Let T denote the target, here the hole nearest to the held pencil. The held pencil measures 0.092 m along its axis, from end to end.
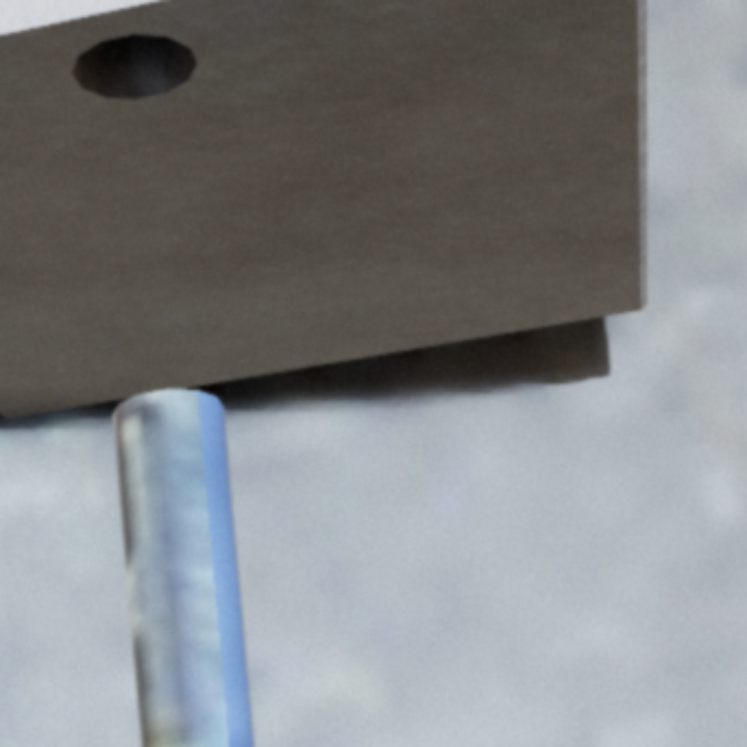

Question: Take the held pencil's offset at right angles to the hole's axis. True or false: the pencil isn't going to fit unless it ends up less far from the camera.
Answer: True
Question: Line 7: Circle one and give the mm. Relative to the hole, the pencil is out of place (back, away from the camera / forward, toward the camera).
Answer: Back, away from the camera, 1.8 mm
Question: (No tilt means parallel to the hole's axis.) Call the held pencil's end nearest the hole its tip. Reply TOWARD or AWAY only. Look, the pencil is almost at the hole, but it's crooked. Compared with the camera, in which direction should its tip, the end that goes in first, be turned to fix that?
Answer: TOWARD
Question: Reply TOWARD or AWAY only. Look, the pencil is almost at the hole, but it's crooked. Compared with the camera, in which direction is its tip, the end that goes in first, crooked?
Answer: AWAY
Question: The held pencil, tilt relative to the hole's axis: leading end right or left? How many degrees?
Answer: 0°
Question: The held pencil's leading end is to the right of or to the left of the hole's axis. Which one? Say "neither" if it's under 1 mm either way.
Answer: neither
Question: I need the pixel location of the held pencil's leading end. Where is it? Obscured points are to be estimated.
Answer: (168, 411)
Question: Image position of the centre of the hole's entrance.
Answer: (134, 68)
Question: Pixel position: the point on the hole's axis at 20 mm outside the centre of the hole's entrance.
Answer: (160, 338)
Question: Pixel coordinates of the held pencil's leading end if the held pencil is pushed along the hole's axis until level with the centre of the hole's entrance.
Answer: (136, 80)
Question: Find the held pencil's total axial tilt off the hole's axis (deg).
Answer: 4
